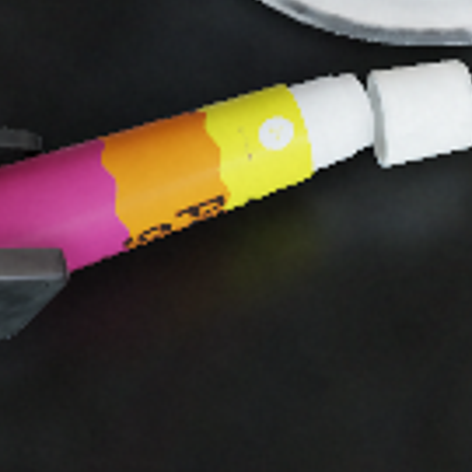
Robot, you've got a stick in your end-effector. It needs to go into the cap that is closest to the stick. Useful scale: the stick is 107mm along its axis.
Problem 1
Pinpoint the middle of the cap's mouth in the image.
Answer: (376, 119)

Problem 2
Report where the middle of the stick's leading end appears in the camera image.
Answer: (359, 108)

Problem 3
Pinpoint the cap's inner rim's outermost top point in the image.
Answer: (370, 75)

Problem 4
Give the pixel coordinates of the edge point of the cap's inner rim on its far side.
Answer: (368, 119)

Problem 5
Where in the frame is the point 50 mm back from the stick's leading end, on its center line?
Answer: (184, 168)

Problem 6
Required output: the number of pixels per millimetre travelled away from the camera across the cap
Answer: 0.6

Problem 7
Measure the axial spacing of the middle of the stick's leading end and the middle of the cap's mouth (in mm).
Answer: 4 mm

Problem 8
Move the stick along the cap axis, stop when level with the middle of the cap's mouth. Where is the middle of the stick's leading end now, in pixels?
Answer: (373, 106)

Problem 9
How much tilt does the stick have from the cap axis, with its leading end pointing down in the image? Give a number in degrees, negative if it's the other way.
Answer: -9.3

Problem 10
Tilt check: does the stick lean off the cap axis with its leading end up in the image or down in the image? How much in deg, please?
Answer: up, 9.3 deg

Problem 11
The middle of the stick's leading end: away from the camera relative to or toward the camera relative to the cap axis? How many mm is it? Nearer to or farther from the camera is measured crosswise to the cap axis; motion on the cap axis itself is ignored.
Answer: Can't tell exactly from this view: probably between 4 mm toward and 23 mm away. I'd look again from closer, or from another side.

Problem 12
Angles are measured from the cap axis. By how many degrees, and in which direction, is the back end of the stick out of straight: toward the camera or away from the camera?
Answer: 9.7°, toward the camera

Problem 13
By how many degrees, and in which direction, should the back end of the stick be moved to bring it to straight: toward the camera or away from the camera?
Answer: 9.7°, away from the camera
